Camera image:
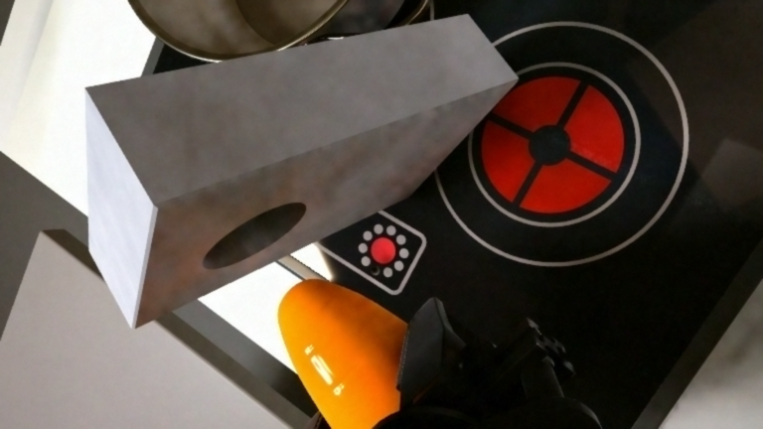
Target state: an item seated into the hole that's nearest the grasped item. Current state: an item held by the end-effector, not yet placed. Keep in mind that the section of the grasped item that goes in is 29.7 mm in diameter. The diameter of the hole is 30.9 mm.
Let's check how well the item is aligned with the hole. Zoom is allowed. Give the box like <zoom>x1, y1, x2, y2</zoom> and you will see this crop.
<zoom>100, 109, 420, 429</zoom>
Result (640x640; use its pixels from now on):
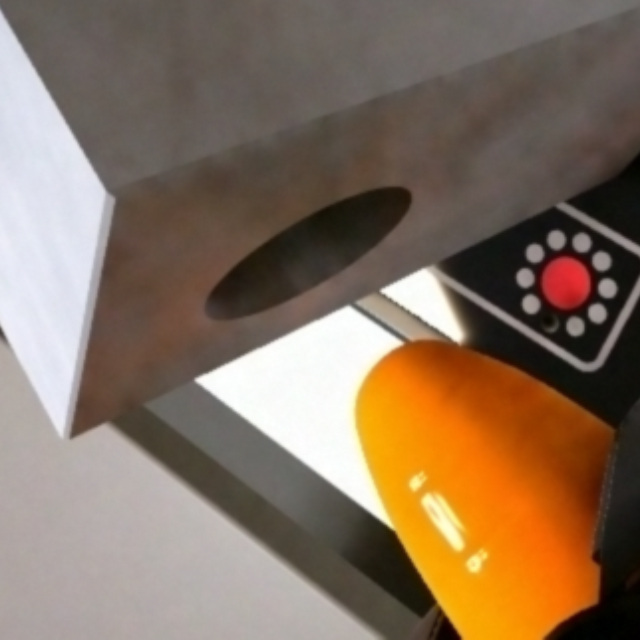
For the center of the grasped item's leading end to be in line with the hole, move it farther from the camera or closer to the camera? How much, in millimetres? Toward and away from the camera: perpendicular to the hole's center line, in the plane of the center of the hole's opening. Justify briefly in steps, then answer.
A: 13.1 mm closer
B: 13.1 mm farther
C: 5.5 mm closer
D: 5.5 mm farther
Leading end at (379, 361), hole at (312, 255)
Gap along the axis ≈ 14.9 mm
Pushed straight in, it lands at (325, 276)
Its miss has a component of 25.0 px farther from the camera
Scale that way ≈ 1.91 px/mm
Offset = 25.0 / 1.91 = 13.1 mm
Answer: A
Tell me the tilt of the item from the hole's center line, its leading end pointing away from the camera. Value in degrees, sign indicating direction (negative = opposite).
-1
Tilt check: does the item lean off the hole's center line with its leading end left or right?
Left
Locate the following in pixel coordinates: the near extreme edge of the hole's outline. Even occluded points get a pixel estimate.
(293, 224)
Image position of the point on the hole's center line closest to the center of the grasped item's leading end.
(370, 348)
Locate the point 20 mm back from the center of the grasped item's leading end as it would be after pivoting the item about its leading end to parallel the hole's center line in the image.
(453, 482)
